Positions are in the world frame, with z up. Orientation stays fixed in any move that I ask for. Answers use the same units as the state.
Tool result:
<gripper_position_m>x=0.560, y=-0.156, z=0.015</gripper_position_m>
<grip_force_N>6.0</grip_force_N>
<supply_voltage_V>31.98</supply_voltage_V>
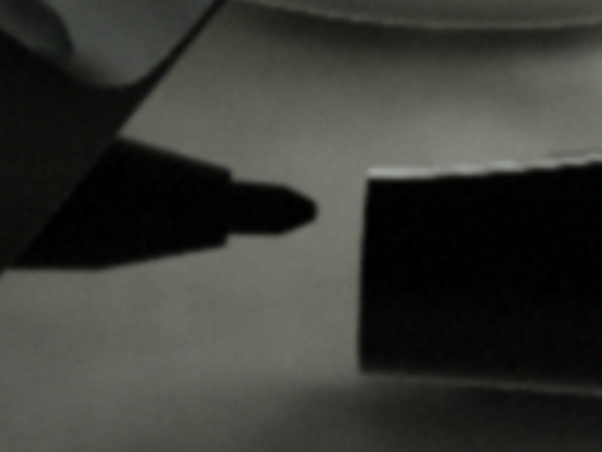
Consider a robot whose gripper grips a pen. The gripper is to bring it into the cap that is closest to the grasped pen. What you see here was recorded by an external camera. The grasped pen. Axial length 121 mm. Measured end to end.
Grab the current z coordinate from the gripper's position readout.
0.015

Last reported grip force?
6.0 N
